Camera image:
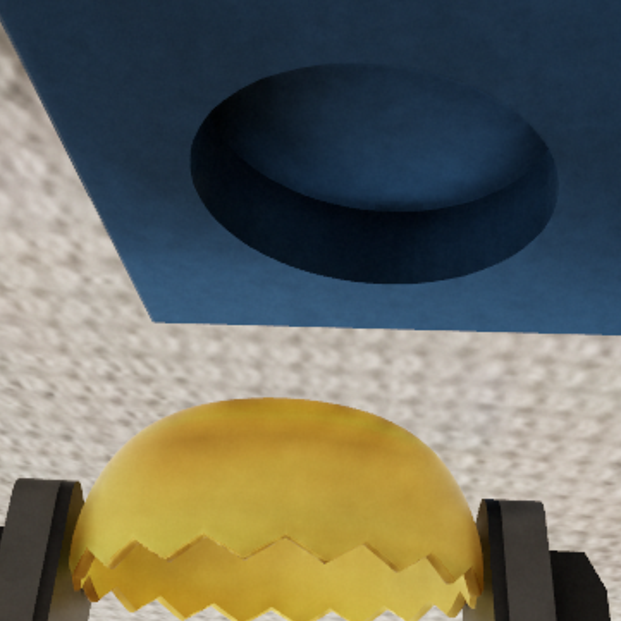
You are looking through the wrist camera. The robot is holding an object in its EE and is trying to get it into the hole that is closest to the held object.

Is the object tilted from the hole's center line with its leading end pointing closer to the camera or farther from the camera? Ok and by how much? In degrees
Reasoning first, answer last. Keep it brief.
Leading end at (284, 426)
20 mm back along its center line: (277, 591)
If it were straight, that would be at (264, 585)
The difference has a component of 6.1 px farther from the camera
At about 2.53 px/mm, that's 6.1 / 2.53 = 2.4 mm
Its rear end leans asin(2.4 / 20) = 7° that way, so its leading end points closer to the camera
=> 7° closer
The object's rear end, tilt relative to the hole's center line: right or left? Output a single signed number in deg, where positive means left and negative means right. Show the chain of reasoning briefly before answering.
Leading end at (284, 426)
20 mm back along its center line: (277, 591)
If it were straight, that would be at (264, 585)
The difference has a component of 12.7 px right
At about 8.66 px/mm, that's 12.7 / 8.66 = 1.5 mm
Its rear end leans asin(1.5 / 20) = 4° that way, so its leading end points left
=> -4
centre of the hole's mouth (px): (372, 188)
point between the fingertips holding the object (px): (278, 562)
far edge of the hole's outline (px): (358, 282)
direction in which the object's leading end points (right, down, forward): [0.03, -0.97, 0.24]
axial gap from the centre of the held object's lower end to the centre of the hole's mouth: 35.0 mm
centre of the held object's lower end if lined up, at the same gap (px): (347, 432)
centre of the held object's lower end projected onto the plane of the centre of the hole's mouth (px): (314, 183)
